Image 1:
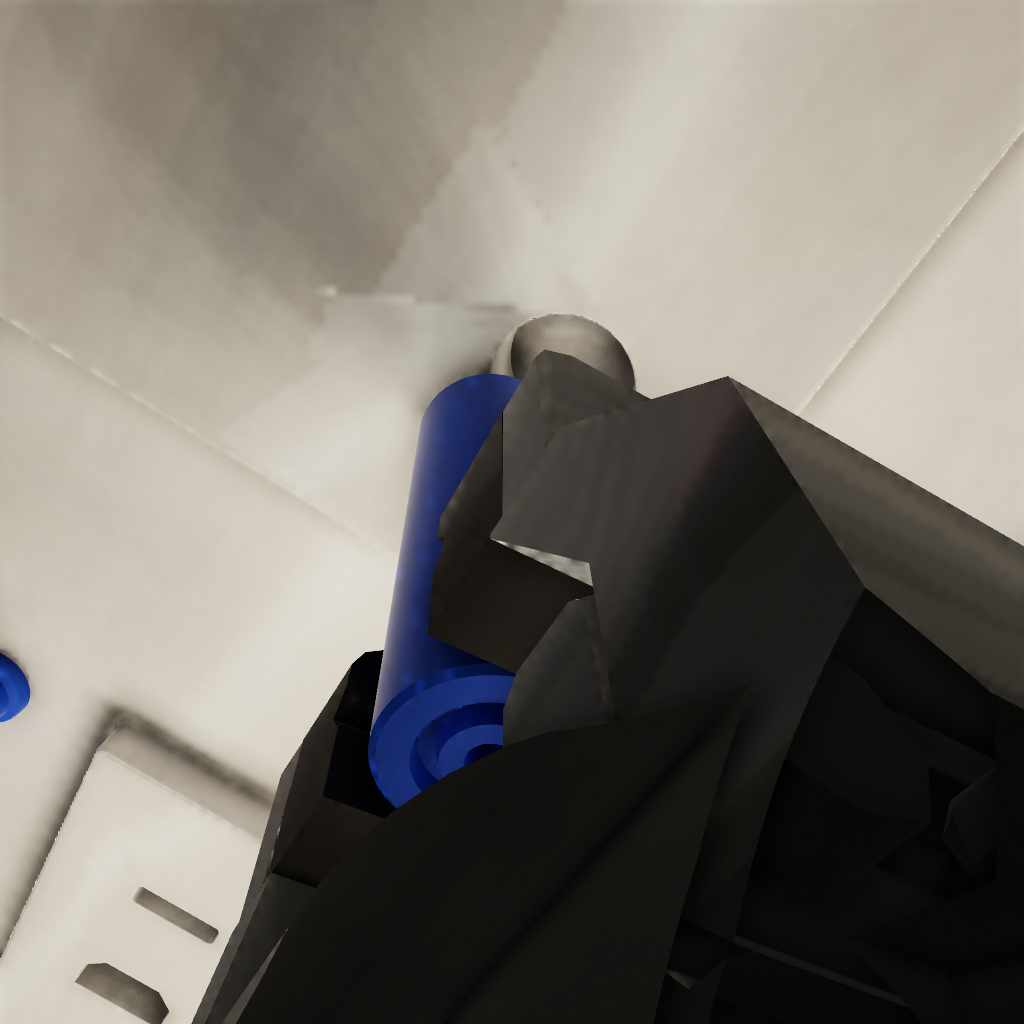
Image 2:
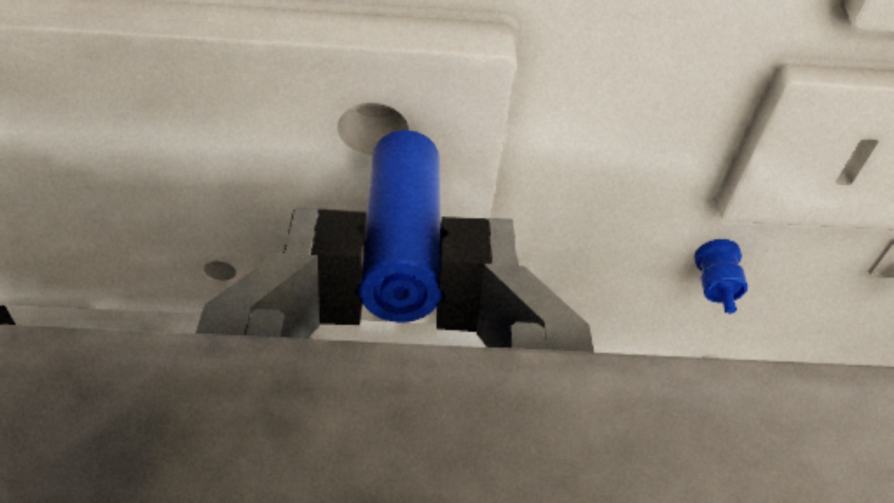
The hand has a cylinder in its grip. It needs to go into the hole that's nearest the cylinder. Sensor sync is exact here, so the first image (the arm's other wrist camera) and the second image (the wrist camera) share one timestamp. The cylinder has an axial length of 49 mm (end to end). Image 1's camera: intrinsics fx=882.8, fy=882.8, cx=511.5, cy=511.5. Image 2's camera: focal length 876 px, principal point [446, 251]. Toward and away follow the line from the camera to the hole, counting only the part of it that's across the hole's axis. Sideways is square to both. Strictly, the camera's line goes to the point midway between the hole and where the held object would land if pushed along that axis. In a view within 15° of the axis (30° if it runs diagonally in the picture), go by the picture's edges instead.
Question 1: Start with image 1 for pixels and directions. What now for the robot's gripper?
Tilt the cylinder's back end 13° to the left, pivoting on its leading end. Move the cylinder 4.3 mm to the right and 7.9 mm toward the viewer. Then slide it straight in.

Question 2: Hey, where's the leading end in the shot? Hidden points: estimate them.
[490, 438]

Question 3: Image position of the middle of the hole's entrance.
[561, 387]

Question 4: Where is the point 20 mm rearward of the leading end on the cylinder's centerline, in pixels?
[490, 530]

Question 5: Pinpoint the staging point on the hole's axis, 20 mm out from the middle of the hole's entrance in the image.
[534, 444]

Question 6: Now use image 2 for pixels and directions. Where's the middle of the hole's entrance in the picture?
[373, 130]

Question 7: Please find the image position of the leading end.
[406, 158]

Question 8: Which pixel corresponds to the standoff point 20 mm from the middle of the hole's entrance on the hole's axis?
[368, 192]

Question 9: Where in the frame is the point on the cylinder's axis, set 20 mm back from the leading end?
[403, 206]

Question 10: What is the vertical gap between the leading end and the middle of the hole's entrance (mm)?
4.8

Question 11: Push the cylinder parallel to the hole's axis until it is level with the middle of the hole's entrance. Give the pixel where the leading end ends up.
[406, 144]

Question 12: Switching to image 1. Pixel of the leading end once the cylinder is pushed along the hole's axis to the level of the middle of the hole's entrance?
[498, 425]
